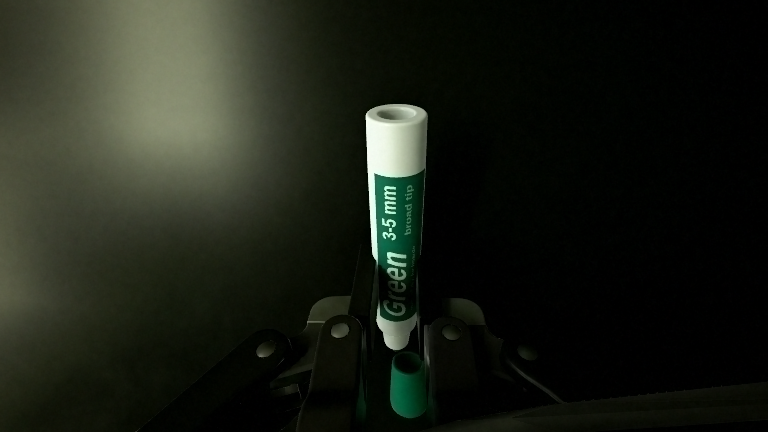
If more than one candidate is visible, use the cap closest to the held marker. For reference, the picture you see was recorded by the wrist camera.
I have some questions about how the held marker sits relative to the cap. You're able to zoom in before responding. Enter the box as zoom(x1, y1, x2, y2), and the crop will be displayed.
zoom(320, 260, 460, 400)
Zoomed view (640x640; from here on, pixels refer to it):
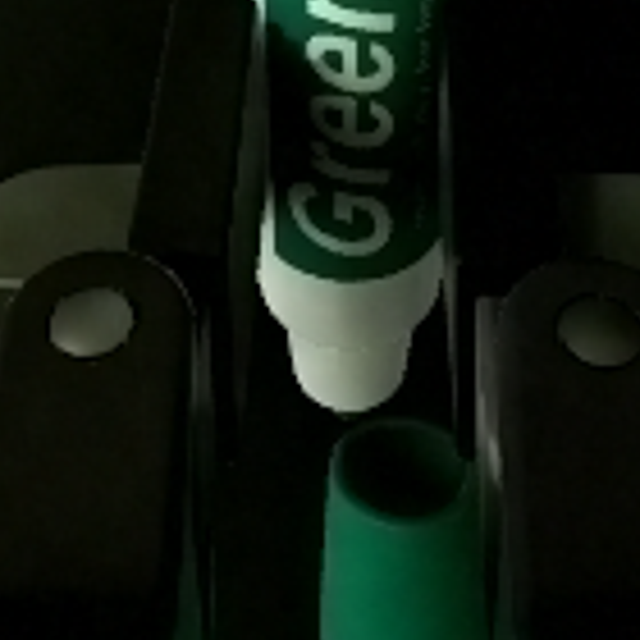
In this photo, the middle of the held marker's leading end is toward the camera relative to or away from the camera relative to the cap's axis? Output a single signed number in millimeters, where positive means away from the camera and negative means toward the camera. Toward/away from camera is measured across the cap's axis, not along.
0.1
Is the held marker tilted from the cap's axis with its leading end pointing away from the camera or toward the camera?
Away
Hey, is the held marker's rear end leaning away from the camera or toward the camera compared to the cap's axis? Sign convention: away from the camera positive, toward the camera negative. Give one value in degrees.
-18
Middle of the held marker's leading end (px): [349, 406]
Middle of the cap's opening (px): [404, 466]
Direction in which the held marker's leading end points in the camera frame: [0.02, 0.82, 0.58]
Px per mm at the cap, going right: 9.7
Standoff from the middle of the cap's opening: 7.2 mm
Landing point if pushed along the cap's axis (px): [349, 464]
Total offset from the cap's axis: 5.7 mm
